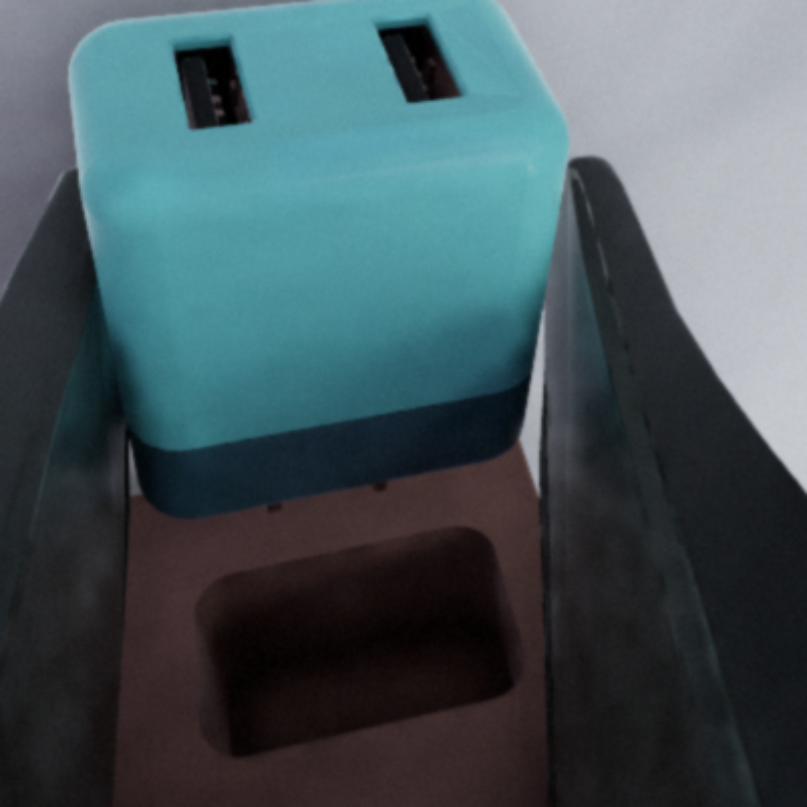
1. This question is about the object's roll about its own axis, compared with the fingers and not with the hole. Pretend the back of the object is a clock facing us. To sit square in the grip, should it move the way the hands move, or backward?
It should move the way the hands move, 12°.

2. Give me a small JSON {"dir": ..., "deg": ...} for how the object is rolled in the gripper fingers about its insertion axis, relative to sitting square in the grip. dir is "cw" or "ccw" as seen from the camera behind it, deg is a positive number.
{"dir": "ccw", "deg": 12}

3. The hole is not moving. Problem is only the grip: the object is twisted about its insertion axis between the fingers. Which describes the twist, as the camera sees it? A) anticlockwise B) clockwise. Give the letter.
A

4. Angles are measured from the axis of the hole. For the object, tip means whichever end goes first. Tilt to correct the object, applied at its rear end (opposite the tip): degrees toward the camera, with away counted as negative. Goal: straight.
-6°

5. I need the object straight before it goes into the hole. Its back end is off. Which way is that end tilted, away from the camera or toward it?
Toward the camera.

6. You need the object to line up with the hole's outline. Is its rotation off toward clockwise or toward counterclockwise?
It's off toward counterclockwise.

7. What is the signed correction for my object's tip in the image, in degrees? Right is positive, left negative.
7°

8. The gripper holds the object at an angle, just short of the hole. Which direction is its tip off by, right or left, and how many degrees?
Left, 7 degrees

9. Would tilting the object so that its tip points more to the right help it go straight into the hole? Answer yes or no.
yes
